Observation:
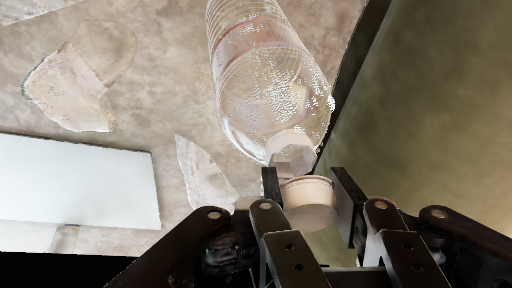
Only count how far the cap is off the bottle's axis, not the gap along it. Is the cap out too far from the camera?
Yes

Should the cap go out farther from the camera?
No

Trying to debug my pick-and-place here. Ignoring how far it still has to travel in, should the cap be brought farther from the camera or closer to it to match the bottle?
Closer

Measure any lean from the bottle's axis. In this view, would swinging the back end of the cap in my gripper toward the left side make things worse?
Yes

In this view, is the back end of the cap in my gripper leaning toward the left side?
Yes

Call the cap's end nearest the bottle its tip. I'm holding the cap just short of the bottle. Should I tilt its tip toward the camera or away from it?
Away from the camera.

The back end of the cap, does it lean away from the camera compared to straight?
Yes

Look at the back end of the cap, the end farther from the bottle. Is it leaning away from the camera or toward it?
Away
